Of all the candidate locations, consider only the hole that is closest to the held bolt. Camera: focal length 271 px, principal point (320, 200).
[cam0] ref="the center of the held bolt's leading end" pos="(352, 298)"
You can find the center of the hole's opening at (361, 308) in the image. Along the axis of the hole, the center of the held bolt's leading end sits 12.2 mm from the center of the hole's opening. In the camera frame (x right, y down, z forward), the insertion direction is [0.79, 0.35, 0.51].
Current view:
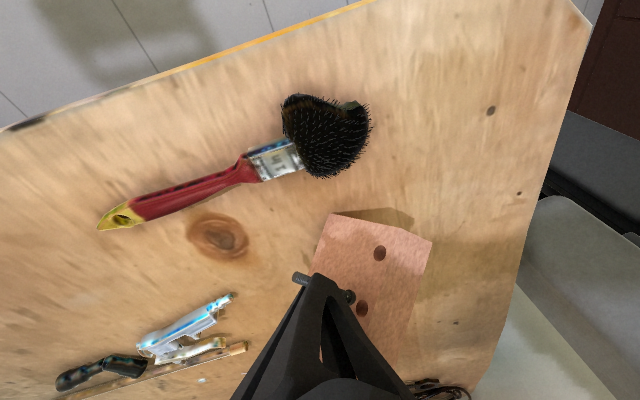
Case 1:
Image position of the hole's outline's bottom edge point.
(360, 317)
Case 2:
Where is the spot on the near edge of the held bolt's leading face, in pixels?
(357, 299)
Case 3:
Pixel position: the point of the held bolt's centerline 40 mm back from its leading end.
(296, 277)
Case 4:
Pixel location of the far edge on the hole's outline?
(355, 307)
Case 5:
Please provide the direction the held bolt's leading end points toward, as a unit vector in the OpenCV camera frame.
[0.78, 0.44, 0.45]
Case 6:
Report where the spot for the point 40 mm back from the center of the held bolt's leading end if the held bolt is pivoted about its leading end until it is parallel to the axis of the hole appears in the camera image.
(294, 285)
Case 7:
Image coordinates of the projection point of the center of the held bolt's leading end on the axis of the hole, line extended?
(347, 305)
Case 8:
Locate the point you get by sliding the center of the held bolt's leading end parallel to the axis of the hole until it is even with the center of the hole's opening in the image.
(367, 302)
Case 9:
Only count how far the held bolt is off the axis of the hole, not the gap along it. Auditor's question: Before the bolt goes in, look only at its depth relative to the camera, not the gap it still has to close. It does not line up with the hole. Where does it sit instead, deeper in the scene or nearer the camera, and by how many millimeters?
Nearer the camera, 4 mm
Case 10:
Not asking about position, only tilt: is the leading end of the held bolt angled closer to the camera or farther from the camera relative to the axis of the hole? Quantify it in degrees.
Closer, 2°
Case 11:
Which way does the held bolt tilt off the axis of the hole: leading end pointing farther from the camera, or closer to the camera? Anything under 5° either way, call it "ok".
ok
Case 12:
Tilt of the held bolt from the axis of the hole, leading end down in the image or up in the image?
Down
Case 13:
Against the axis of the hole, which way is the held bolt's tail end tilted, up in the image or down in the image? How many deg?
Up, 6°
